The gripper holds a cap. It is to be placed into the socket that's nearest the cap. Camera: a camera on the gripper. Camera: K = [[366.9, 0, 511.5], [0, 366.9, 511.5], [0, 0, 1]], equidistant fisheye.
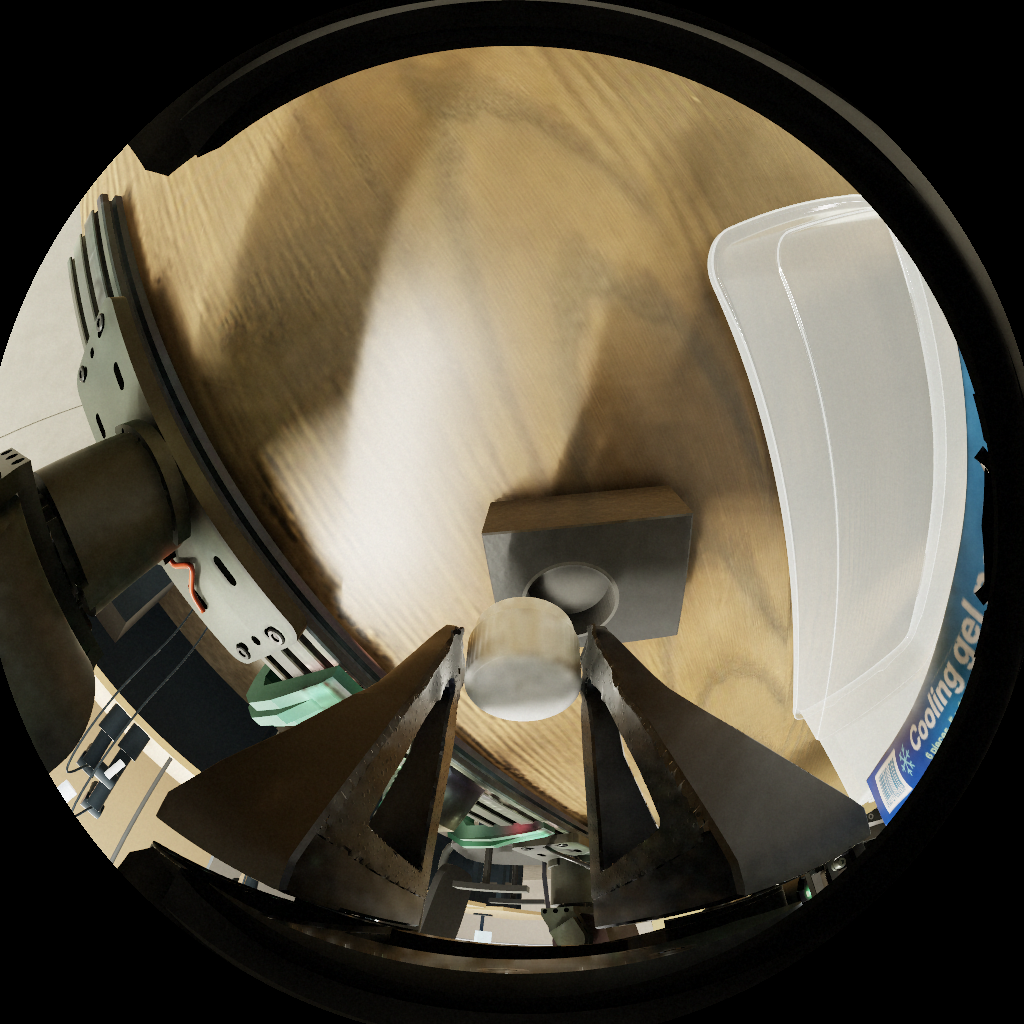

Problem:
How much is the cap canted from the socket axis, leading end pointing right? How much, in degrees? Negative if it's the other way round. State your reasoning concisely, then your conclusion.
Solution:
Leading end at (524, 635)
20 mm back along its center line: (522, 688)
If it were straight, that would be at (521, 688)
The difference has a component of 1.9 px right
At about 4.02 px/mm, that's 1.9 / 4.02 = 0.5 mm
Its back end leans asin(0.5 / 20) = 1° that way, so its leading end points left
Answer: -1
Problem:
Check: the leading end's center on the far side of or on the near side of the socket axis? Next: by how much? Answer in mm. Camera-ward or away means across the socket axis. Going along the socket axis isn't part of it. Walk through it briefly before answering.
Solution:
Leading end at (524, 635), socket at (570, 603)
Gap along the axis ≈ 21.6 mm
Pushed straight in, it lands at (526, 591)
Its miss has a component of 13.3 px to the near side
Scale that way ≈ 2.31 px/mm
Offset = 13.3 / 2.31 = 5.8 mm
Answer: Near side, 5.8 mm
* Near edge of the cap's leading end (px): (520, 595)
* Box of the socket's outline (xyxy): [525, 565, 615, 635]
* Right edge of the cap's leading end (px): (573, 632)
